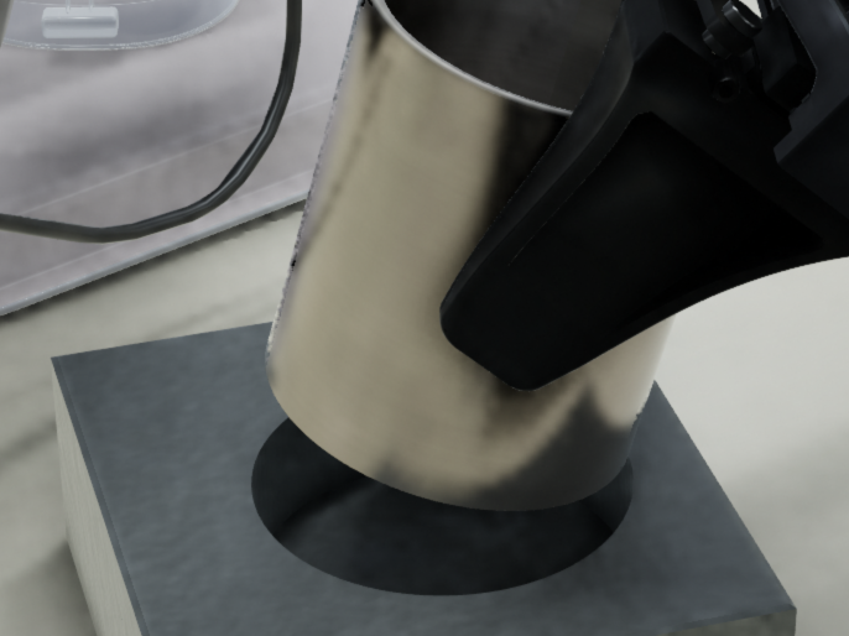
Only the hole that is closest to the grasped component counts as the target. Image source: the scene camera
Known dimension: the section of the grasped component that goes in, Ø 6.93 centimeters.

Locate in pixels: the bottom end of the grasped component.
[449, 393]

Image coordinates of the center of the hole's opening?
[442, 477]

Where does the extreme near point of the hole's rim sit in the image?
[443, 595]

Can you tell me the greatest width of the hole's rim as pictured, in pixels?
382 px

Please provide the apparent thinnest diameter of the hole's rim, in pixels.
224 px

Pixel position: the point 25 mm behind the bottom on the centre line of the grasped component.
[483, 281]

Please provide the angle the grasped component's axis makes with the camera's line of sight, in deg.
57°

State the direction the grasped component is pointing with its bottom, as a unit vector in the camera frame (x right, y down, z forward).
[-0.24, 0.82, 0.52]

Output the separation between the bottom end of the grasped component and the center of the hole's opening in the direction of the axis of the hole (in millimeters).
14.3 mm

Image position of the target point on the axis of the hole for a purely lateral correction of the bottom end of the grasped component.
[441, 413]

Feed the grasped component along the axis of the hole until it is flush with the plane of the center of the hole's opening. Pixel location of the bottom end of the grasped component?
[449, 456]

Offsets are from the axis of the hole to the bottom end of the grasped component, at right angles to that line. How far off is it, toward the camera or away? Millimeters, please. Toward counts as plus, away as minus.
-6.5 mm

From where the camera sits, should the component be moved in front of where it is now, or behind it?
in front

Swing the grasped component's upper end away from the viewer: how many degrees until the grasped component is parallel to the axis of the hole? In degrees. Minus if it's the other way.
0

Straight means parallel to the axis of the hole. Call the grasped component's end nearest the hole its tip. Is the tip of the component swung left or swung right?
It's swung left.

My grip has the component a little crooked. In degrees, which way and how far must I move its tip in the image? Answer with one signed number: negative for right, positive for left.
-15°
